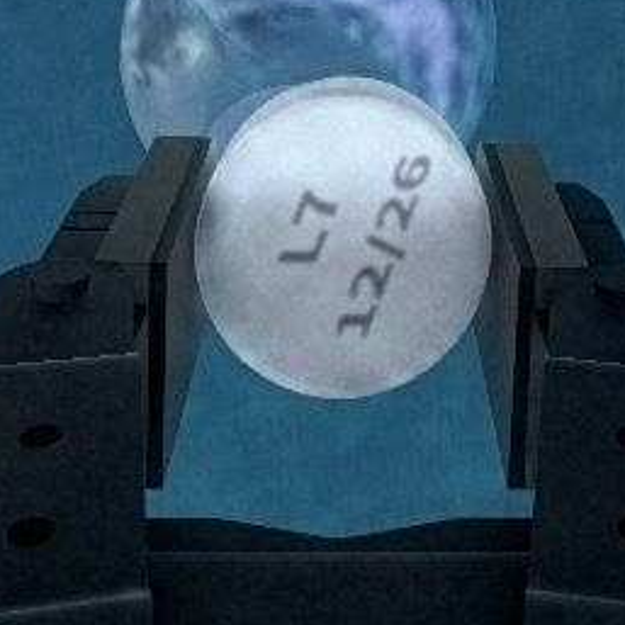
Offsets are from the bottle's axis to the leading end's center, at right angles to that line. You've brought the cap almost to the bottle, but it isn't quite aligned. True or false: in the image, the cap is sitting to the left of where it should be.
False

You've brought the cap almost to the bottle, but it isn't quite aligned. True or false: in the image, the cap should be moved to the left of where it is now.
True

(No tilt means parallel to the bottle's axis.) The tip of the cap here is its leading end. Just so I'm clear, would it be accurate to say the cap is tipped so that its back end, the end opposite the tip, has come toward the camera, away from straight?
Yes

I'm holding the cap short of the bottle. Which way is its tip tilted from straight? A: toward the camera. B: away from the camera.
B

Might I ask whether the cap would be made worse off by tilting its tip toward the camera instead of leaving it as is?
No
